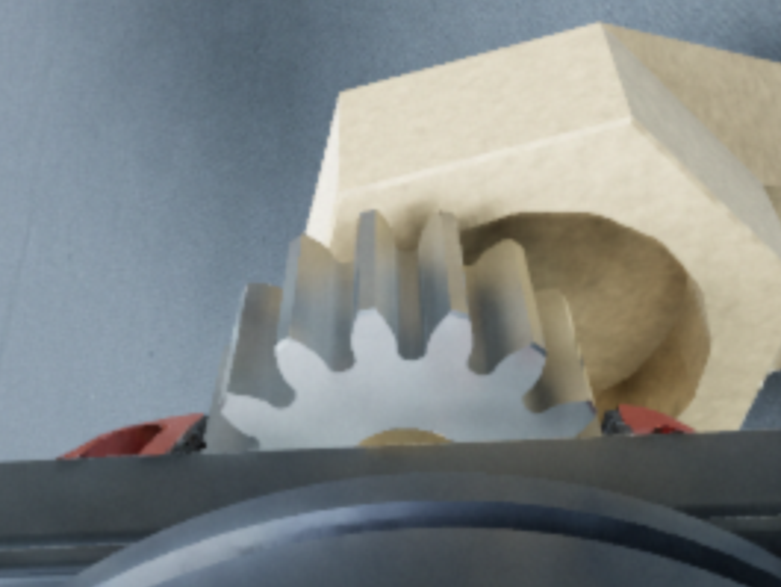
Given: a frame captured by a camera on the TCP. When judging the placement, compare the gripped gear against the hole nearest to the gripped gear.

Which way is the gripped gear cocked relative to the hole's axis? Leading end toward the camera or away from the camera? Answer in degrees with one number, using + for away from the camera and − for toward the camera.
9

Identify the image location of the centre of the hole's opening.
(539, 357)

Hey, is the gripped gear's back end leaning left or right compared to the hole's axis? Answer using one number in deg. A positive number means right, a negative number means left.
1

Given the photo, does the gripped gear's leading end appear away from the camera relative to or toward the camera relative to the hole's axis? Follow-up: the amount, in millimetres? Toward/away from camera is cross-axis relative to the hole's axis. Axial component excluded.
toward, 6.3 mm

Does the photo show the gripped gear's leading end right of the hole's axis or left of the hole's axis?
left

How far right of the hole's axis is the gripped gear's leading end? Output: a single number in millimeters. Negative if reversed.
-16.9

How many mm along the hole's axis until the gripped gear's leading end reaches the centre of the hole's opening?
7.9 mm

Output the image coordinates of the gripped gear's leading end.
(401, 371)

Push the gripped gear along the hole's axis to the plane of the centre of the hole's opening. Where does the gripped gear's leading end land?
(400, 332)
